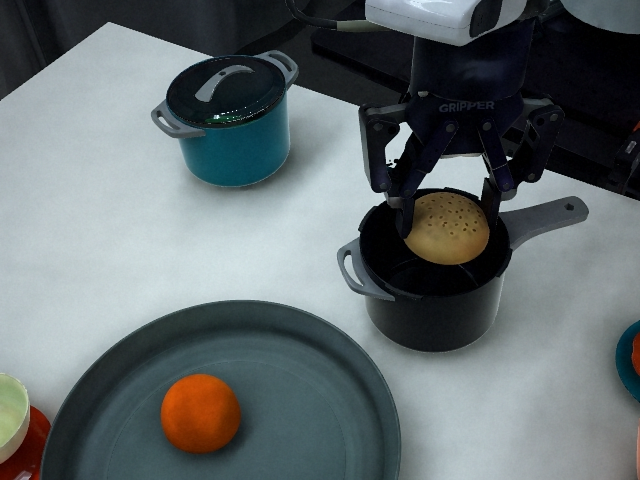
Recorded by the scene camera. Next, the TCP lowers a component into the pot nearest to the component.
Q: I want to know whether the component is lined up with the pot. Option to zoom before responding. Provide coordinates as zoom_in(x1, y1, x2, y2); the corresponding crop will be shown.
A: zoom_in(350, 120, 640, 410)
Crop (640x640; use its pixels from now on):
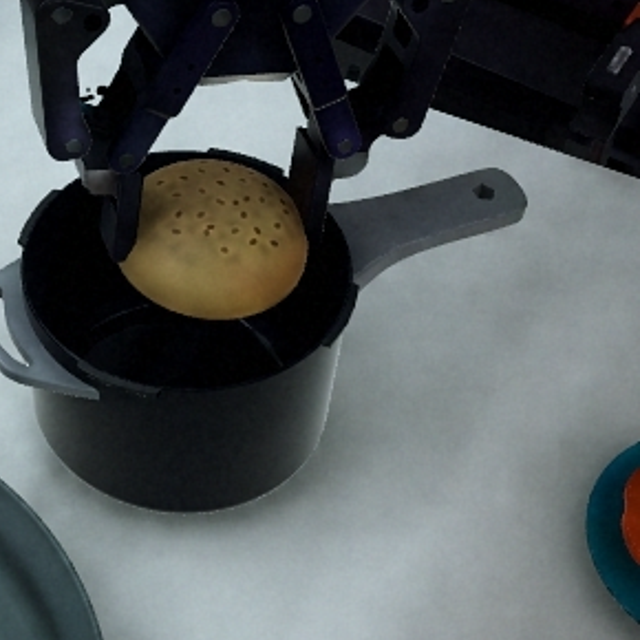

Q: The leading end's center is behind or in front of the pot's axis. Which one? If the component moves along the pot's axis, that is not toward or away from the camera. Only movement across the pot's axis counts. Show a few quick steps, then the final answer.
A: Leading end at (208, 248), pot at (185, 265)
Gap along the axis ≈ 4.0 mm
Pushed straight in, it lands at (208, 256)
Its miss has a component of 10.2 px away from the viewer
Scale that way ≈ 2.13 px/mm
Offset = 10.2 / 2.13 = 4.8 mm
Answer: Behind

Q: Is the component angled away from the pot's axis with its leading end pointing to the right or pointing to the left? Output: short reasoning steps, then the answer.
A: Leading end at (208, 248)
20 mm back along its center line: (217, 207)
If it were straight, that would be at (211, 207)
The difference has a component of 5.8 px to the right
At about 3.01 px/mm, that's 5.8 / 3.01 = 1.9 mm
Its upper end leans asin(1.9 / 20) = 5° that way, so its leading end points to the left
Answer: Left

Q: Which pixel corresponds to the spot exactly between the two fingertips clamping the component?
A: (206, 251)

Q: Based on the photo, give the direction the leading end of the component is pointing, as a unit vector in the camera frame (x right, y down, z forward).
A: [-0.03, 0.68, 0.73]

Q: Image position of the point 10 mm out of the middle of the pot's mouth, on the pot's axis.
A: (186, 245)
